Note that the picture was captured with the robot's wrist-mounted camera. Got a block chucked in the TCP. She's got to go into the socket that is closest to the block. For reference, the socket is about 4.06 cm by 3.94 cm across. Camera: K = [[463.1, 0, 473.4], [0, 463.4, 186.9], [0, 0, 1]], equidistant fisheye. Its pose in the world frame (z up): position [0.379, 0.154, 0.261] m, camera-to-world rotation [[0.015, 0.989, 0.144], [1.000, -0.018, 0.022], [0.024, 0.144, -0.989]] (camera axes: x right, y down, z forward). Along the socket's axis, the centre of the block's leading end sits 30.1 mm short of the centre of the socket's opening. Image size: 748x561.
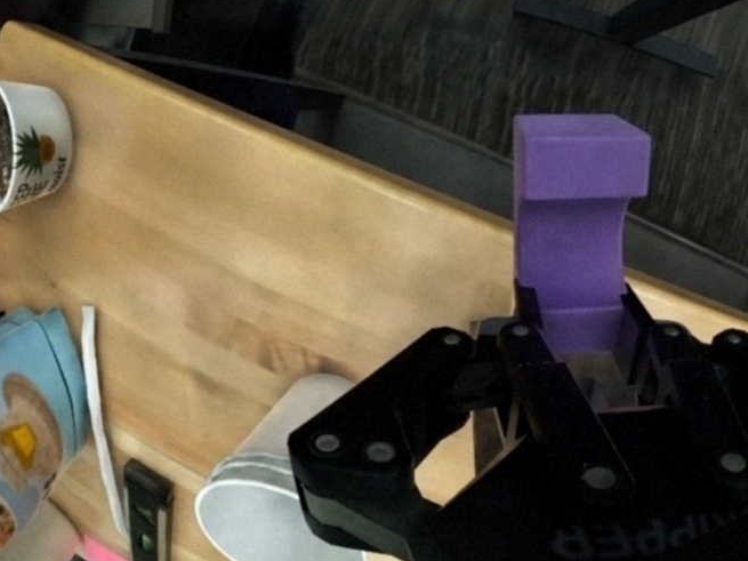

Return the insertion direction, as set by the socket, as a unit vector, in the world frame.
[1.00, 0.00, 0.00]

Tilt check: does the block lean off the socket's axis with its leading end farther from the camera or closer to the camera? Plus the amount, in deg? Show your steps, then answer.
If it were straight, the block would be seen about 65° from end-on
It's seen about 55° from end-on
Its back end leans 65 - 55 = 10° closer to the camera, so its leading end points farther from the camera
So: farther, 10°

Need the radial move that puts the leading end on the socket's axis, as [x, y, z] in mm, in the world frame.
[0.0, -4.3, 13.5]

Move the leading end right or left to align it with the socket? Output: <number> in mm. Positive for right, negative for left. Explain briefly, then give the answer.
Leading end at (566,323), socket at (557,409)
Gap along the axis ≈ 30.1 mm
Pushed straight in, it lands at (561,389)
Its miss has a component of 2.7 px right
Scale that way ≈ 2.56 px/mm
Offset = 2.7 / 2.56 = 1.1 mm
So: -1.1

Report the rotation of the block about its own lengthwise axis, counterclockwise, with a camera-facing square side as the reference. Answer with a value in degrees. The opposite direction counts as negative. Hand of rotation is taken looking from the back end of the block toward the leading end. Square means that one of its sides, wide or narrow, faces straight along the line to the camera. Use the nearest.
12

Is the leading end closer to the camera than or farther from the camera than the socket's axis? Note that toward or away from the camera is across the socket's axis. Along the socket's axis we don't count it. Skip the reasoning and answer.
farther

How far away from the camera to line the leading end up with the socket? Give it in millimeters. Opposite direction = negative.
-14.1

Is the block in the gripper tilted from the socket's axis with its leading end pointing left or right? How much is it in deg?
left, 1°

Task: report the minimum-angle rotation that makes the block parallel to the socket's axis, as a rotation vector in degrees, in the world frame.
[0, -10, -1]
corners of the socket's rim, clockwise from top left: (500,384), (594,377), (622,435), (510,446)
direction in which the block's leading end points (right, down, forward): [0.03, 0.95, 0.31]
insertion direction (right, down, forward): [0.01, 0.99, 0.14]
